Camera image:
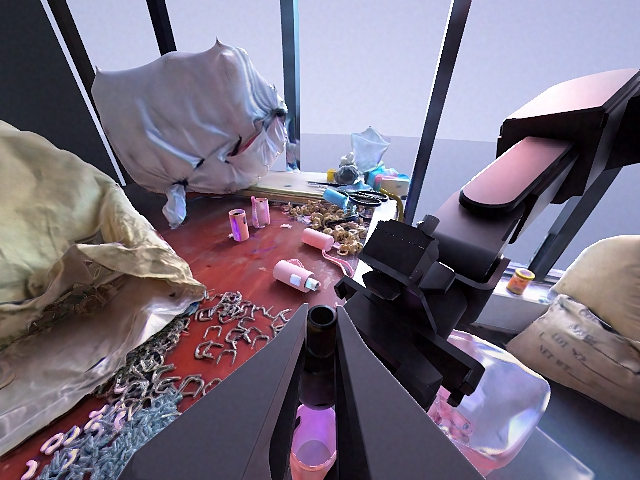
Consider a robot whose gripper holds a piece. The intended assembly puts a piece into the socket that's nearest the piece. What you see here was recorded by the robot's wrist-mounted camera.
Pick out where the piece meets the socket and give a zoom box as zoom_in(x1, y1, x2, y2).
zoom_in(200, 240, 440, 480)
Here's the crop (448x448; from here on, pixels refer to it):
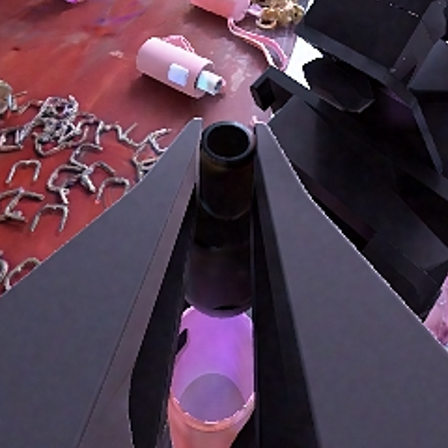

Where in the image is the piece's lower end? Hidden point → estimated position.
x=222, y=267

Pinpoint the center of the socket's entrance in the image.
x=213, y=357

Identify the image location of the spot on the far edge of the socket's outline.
x=215, y=304

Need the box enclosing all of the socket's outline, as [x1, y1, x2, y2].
[167, 305, 258, 420]

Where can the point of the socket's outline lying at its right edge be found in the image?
x=259, y=359

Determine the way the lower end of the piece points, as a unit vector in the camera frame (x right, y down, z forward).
[-0.03, 0.88, 0.47]

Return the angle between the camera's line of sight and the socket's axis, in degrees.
18 degrees

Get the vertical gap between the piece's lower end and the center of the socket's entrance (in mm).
24.9 mm

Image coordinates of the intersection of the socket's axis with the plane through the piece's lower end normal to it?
x=214, y=319

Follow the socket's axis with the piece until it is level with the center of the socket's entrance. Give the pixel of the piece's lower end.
x=220, y=307

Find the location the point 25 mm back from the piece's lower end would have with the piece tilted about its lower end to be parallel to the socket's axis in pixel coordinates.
x=223, y=218

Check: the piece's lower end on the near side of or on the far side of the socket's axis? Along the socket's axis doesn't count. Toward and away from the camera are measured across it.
Far side

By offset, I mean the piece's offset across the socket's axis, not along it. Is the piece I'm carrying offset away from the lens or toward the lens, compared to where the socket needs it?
It's offset away from the lens.

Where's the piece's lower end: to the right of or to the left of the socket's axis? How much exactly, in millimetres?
Right, 1.9 mm

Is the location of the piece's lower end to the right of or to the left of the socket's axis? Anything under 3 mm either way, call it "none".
none

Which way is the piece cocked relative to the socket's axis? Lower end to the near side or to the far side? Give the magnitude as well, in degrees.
Near side, 3 degrees
